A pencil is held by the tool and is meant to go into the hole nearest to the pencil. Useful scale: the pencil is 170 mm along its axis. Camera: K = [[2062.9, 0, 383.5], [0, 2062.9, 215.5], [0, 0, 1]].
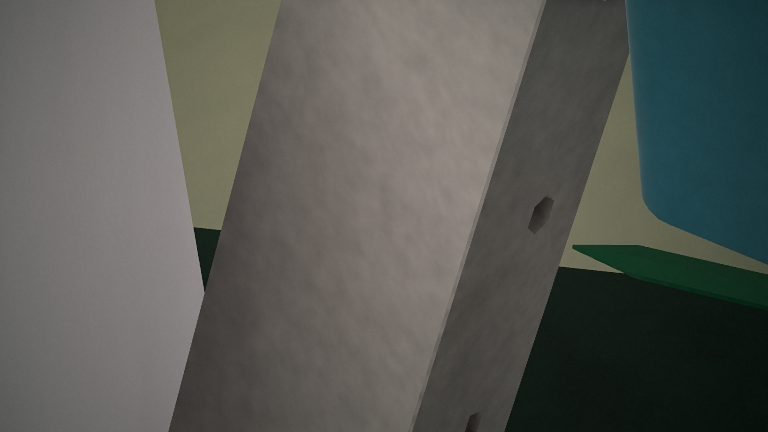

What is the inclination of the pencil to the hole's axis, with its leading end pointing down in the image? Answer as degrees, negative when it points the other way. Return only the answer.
+11
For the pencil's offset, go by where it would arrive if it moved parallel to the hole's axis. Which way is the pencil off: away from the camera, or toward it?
away
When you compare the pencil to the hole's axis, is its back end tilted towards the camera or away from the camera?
towards
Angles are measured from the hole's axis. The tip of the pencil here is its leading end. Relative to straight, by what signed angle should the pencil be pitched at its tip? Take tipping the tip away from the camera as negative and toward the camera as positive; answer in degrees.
+16°
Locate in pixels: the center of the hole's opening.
(541, 214)
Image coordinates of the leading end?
(573, 246)
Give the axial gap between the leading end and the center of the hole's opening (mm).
9.6
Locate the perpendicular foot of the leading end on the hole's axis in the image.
(578, 232)
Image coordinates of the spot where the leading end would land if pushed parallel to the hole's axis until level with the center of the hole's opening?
(536, 228)
